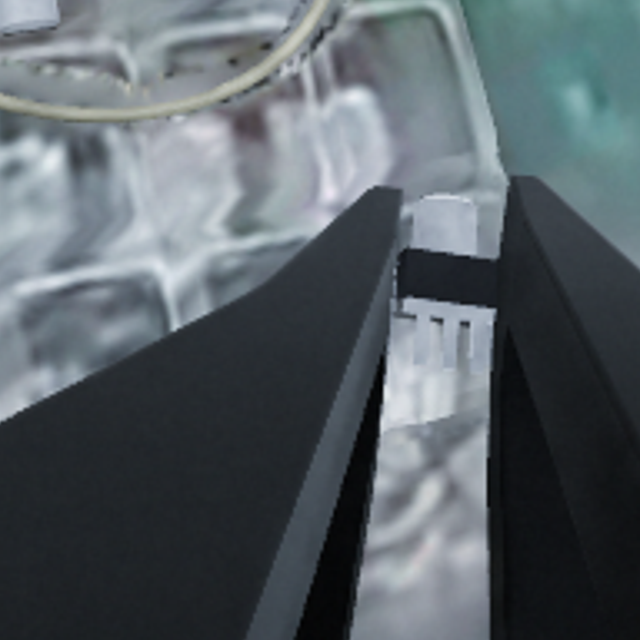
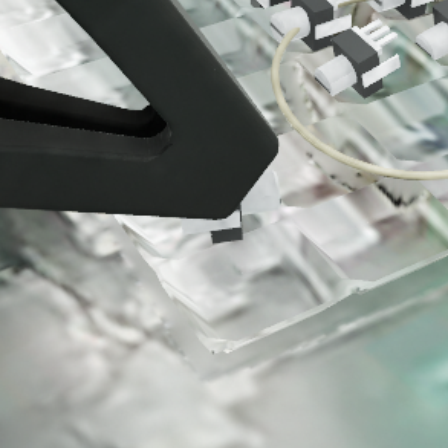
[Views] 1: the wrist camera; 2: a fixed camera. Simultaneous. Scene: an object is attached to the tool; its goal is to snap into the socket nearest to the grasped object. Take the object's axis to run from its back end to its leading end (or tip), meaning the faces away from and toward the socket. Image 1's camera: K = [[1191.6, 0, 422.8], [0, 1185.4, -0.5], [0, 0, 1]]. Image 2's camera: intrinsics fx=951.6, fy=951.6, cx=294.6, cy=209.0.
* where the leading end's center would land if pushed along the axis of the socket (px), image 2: (225, 260)

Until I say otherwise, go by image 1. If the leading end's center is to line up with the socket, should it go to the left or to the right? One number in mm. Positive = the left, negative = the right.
-5.3

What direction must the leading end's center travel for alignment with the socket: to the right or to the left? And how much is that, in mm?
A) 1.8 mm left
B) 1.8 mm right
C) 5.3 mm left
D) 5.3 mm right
D

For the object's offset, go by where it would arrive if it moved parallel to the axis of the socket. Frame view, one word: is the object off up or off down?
down

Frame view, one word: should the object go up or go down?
up
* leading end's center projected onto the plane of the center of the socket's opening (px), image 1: (402, 315)
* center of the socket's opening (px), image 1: (450, 287)
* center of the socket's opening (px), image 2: (253, 280)
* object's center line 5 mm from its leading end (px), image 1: (441, 288)
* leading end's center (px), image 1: (426, 298)
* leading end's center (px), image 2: (223, 219)
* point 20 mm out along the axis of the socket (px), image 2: (250, 187)

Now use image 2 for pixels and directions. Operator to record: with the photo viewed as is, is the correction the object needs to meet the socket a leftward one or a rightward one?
Rightward

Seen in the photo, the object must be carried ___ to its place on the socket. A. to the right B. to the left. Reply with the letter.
A
